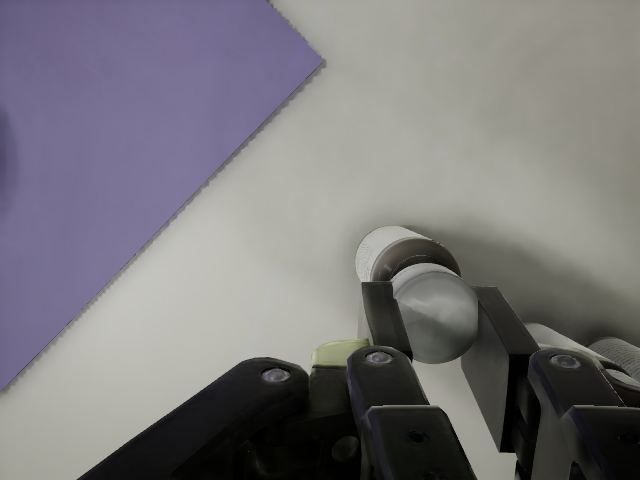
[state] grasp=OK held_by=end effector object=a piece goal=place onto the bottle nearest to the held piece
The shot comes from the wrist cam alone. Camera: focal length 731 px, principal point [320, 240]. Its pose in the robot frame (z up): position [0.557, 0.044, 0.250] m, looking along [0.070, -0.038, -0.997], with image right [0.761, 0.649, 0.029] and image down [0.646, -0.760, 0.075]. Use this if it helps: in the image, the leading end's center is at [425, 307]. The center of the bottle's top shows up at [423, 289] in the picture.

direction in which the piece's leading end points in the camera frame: [-0.04, -0.10, 0.99]
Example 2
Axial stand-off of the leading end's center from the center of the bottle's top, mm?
Can't tell exactly from nearly end-on: about 0 to 14 mm. A look from the side would help.
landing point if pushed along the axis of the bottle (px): [419, 302]
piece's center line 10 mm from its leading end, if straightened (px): [432, 314]
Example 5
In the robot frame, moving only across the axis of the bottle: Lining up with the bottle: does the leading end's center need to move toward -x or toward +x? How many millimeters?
-x, 1.5 mm
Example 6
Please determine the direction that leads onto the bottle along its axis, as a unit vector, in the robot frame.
[0.00, 0.00, -1.00]
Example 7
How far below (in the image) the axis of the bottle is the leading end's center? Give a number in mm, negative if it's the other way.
3.3
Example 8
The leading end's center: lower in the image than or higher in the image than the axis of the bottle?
lower
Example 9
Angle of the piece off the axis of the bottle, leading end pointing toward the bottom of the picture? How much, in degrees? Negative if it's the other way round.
-1
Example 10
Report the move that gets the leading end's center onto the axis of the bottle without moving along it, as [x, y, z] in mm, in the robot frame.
[-1.5, 3.1, 0.0]
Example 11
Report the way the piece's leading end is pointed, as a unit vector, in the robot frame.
[-0.02, 0.01, -1.00]
